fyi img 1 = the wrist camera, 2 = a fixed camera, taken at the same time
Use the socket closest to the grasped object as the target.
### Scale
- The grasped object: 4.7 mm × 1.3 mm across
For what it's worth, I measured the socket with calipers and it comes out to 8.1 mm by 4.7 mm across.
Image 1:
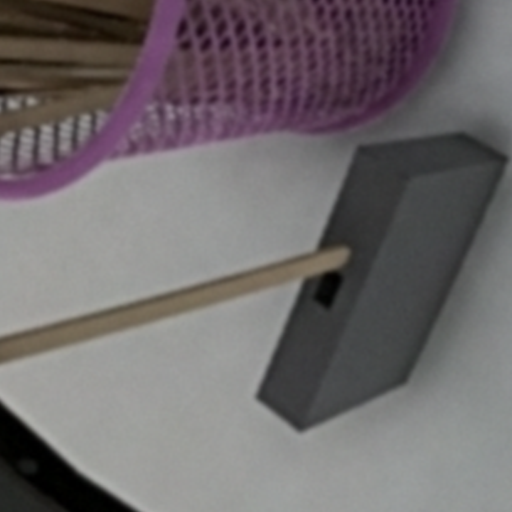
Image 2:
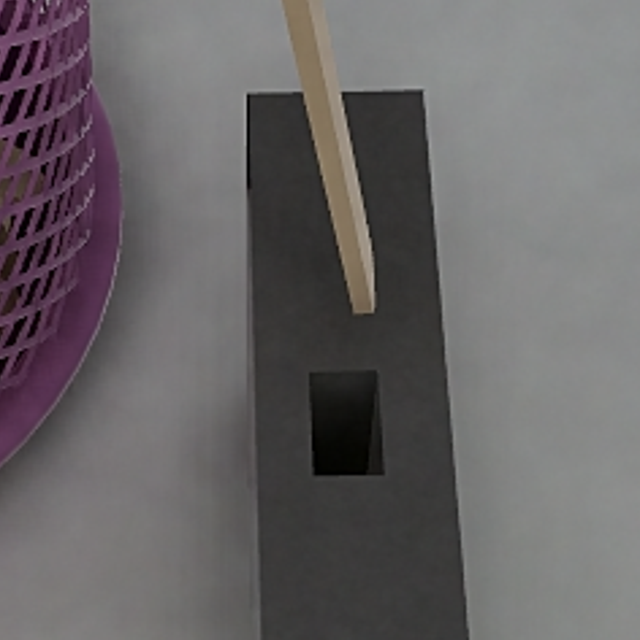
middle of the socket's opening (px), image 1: (328, 288)
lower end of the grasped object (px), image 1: (346, 253)
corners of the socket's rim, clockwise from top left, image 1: (326, 265), (344, 277), (329, 311), (312, 299)
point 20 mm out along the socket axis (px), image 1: (266, 306)
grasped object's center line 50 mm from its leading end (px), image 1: (132, 315)
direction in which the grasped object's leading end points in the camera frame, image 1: [0.76, -0.11, 0.64]
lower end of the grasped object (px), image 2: (364, 290)
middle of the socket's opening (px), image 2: (346, 422)
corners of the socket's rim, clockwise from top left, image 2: (308, 371), (377, 370), (384, 475), (313, 476)
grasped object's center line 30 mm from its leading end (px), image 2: (318, 72)
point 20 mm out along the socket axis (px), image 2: (360, 253)
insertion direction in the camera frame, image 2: [0.03, 0.54, 0.84]
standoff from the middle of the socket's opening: 1.8 mm
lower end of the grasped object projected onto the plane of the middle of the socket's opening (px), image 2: (363, 304)
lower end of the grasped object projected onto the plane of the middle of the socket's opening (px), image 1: (351, 252)

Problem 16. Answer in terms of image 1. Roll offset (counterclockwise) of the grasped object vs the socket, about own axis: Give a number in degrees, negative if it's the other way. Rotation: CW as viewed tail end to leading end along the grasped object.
-2

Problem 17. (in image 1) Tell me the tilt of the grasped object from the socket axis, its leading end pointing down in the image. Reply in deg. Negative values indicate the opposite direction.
-1

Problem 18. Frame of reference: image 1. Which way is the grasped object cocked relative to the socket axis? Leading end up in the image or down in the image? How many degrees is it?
up, 1 degree

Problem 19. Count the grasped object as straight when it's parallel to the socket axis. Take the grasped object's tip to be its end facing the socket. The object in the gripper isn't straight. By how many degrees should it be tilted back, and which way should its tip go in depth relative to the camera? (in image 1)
12°, tip away from the camera

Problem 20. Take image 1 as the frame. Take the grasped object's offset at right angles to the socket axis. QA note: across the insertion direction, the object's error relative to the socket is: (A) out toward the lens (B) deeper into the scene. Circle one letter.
A

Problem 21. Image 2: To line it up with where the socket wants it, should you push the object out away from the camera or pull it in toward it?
Pull in

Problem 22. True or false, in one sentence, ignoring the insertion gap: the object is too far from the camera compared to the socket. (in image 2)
True, it is too far from the camera.
